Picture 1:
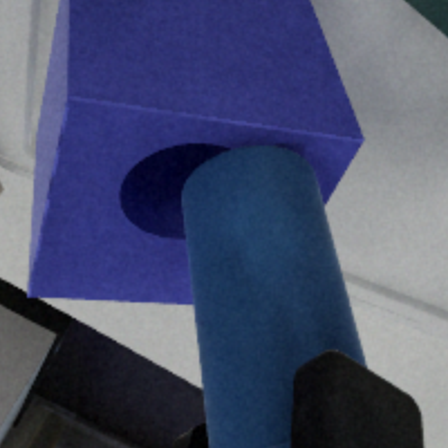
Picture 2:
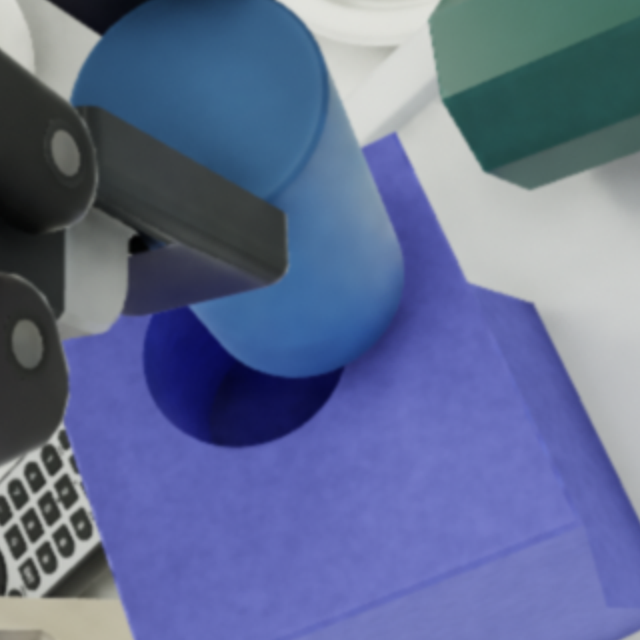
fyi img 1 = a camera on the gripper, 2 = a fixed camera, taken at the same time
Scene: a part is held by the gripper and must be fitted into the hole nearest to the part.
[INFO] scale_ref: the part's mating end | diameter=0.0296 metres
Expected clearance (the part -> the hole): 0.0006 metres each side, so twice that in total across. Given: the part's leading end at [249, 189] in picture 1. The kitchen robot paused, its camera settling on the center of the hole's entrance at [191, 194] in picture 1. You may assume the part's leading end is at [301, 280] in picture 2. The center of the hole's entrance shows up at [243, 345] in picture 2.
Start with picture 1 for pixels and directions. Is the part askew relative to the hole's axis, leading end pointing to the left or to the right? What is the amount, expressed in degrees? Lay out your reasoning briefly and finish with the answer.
Leading end at [249, 189]
30 mm back along its center line: [273, 312]
If it were straight, that would be at [274, 306]
The difference has a component of 2.2 px to the left
At about 5.28 px/mm, that's 2.2 / 5.28 = 0.4 mm
Its back end leans asin(0.4 / 30) = 1° that way, so its leading end points to the right
=> 1° right
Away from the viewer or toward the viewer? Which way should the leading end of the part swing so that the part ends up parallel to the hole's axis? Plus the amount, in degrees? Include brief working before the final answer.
If it were straight, the part would be seen about 49° from end-on
It's seen about 52° from end-on
Its back end leans 52 - 49 = 3° away from the viewer, so its leading end points toward the viewer
=> 3° away
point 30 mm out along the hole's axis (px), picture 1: [208, 312]
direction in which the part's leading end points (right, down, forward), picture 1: [-0.16, -0.77, 0.62]
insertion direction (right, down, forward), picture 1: [-0.17, -0.73, 0.66]
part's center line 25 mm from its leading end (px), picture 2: [263, 217]
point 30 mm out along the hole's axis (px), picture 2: [182, 268]
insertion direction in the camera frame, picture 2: [0.36, 0.32, 0.87]
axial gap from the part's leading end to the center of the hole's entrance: 1.6 mm
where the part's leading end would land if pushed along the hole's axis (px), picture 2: [303, 284]
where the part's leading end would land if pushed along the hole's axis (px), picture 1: [248, 184]
